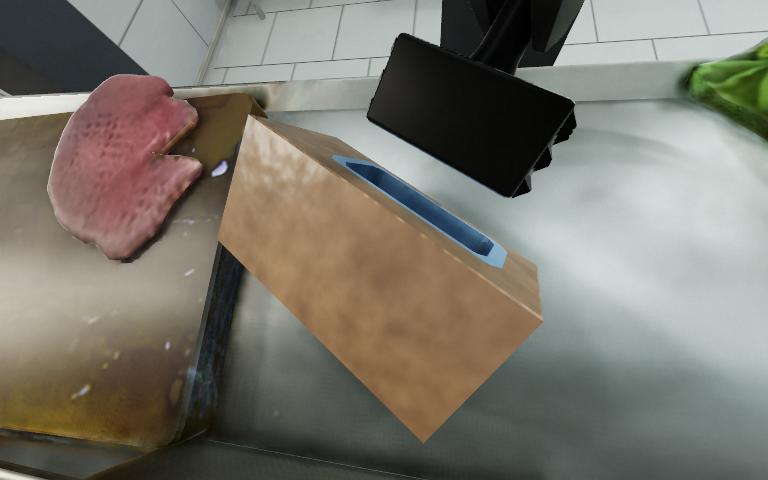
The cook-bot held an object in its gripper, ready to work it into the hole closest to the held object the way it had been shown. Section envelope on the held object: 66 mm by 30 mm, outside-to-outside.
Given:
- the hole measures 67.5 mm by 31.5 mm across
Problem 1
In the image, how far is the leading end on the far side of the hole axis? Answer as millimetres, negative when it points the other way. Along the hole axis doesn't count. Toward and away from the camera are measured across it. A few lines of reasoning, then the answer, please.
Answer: Leading end at (441,159), hole at (419,203)
Gap along the axis ≈ 19.3 mm
Pushed straight in, it lands at (416,202)
Its miss has a component of 0.7 px to the near side
Scale that way ≈ 0.54 px/mm
Offset = 0.7 / 0.54 = 1.3 mm
Answer: -1.3
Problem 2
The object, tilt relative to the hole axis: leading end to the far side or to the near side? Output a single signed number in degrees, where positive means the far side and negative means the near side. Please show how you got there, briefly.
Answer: If it were straight, the object would be seen about 87° from end-on
It's seen about 86° from end-on
Its rear end leans 87 - 86 = 1° to the near side, so its leading end points to the far side
Answer: 1
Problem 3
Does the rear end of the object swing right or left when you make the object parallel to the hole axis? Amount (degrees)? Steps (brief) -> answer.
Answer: Leading end at (441,159)
50 mm back along its center line: (524,9)
If it were straight, that would be at (526,11)
The difference has a component of 3.1 px left
At about 3.22 px/mm, that's 3.1 / 3.22 = 1.0 mm
Its rear end leans asin(1.0 / 50) = 1° that way, so its leading end points right
Answer: 1° right
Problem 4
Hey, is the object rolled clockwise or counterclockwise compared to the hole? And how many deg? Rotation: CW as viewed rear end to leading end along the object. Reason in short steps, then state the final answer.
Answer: Across its leading end, its midline runs from (381,125) to (514,200)
Matched to the hole, that would run from (380,125) to (514,200)
So it's rolled about 1° clockwise
Answer: 1° clockwise
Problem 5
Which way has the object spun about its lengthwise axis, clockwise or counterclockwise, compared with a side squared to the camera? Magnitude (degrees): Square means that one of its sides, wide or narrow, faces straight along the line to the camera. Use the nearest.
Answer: 18° clockwise
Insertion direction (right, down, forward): [-0.45, 0.80, 0.39]
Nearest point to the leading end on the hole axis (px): (444,160)
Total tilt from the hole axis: 1°
